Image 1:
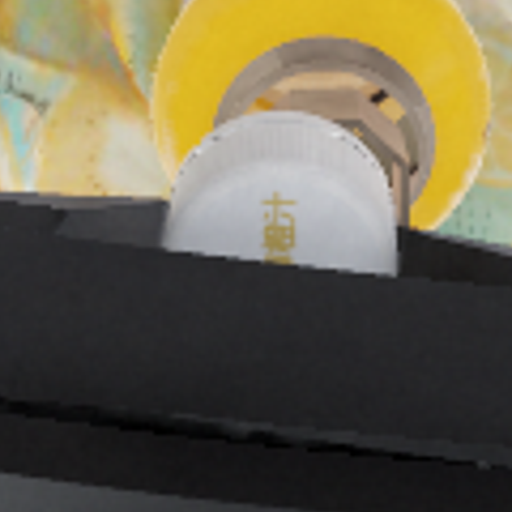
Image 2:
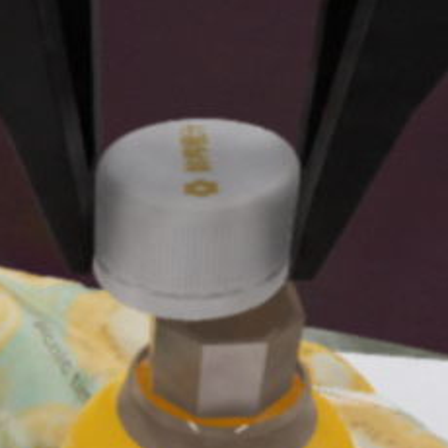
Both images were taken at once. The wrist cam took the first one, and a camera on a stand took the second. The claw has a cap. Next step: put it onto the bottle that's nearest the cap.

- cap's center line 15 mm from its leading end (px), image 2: (194, 183)
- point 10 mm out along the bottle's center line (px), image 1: (328, 226)
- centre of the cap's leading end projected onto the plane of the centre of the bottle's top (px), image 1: (281, 196)
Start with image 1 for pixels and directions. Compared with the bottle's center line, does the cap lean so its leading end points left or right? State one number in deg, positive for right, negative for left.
0
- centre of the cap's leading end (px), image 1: (280, 215)
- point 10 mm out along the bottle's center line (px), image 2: (230, 250)
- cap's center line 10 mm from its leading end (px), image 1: (279, 246)
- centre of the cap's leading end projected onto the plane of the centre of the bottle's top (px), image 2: (185, 301)
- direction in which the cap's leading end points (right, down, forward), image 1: [-0.03, -0.34, 0.94]
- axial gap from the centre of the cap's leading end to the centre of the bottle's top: 7.3 mm
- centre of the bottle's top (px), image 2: (225, 301)
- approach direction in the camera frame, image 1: [-0.03, -0.32, 0.95]
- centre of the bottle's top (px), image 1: (326, 199)
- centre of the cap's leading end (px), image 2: (187, 264)
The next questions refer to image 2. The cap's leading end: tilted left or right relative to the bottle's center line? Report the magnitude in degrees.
0 deg
